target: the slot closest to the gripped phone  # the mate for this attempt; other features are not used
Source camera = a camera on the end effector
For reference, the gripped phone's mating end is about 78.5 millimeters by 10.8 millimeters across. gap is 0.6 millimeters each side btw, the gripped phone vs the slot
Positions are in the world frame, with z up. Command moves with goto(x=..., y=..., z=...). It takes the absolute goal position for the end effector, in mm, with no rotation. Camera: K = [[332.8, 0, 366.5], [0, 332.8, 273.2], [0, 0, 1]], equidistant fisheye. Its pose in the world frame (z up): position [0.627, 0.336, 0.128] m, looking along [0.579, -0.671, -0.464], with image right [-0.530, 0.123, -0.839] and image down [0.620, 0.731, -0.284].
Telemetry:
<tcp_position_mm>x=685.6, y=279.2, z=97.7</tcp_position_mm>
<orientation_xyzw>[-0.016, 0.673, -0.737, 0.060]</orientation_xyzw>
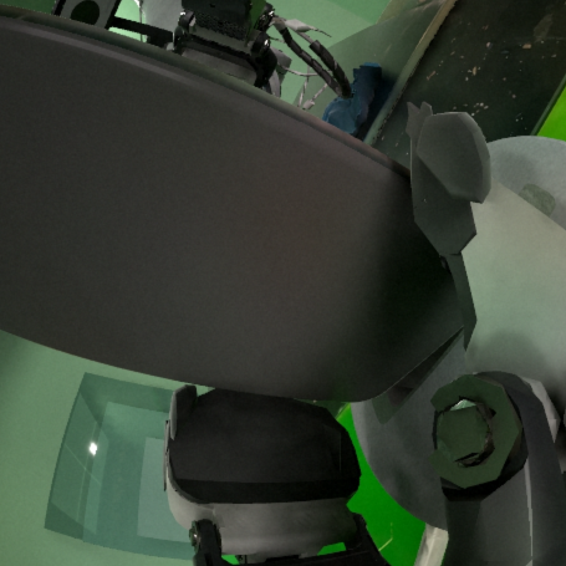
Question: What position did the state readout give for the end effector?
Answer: x=685.6, y=279.2, z=97.7
